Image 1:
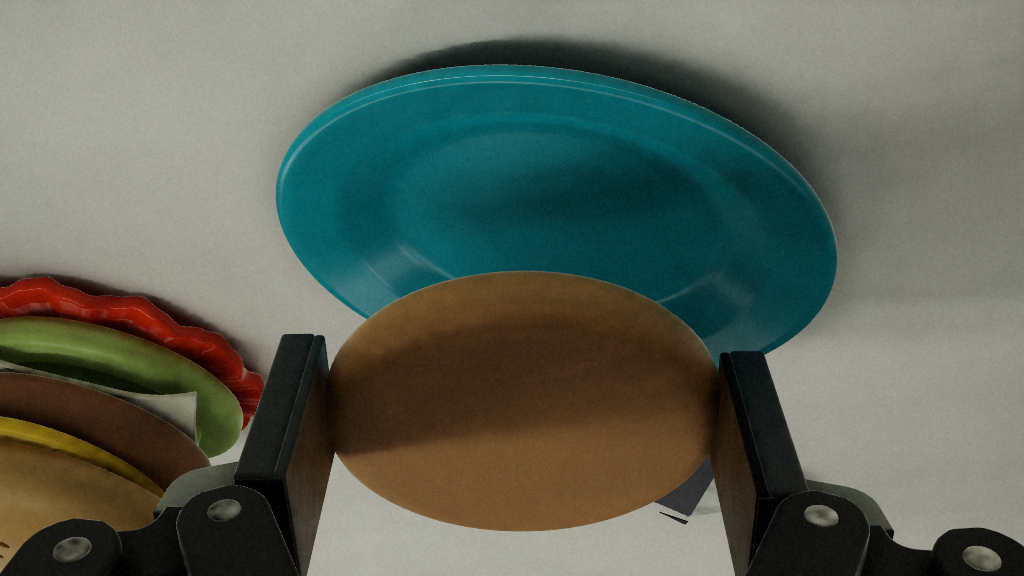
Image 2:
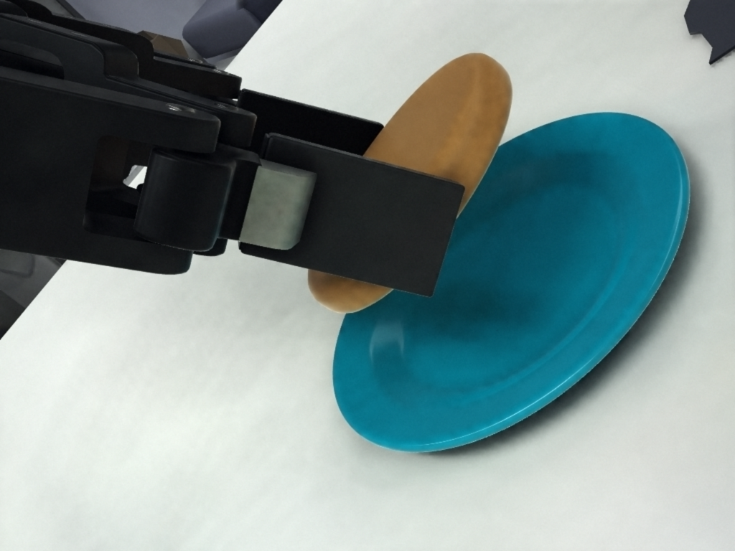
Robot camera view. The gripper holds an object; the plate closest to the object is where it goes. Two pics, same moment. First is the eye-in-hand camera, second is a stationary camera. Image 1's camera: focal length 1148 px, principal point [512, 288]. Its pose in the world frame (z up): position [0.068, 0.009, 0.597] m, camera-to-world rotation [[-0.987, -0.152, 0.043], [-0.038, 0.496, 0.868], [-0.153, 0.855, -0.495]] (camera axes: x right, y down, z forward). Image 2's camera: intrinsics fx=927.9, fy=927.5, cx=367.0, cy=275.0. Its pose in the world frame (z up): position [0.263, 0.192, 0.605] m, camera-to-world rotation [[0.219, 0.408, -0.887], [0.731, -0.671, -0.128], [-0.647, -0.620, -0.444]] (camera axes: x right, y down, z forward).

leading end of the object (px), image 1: [522, 390]
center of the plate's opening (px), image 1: [546, 260]
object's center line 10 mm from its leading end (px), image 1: [523, 440]
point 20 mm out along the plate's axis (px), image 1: [530, 358]
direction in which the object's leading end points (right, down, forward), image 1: [0.00, -0.76, 0.66]
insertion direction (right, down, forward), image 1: [0.15, -0.86, 0.50]
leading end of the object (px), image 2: [421, 194]
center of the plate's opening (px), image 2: [489, 266]
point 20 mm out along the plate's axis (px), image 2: [438, 212]
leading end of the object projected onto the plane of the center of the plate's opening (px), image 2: [490, 267]
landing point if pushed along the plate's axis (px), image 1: [544, 260]
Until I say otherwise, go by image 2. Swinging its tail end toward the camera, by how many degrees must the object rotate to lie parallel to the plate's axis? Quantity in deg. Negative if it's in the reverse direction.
8.8
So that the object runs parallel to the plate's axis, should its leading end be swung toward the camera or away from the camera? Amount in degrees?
away, 8.8°
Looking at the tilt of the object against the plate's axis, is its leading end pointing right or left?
right
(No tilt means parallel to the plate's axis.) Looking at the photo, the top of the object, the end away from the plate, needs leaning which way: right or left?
right
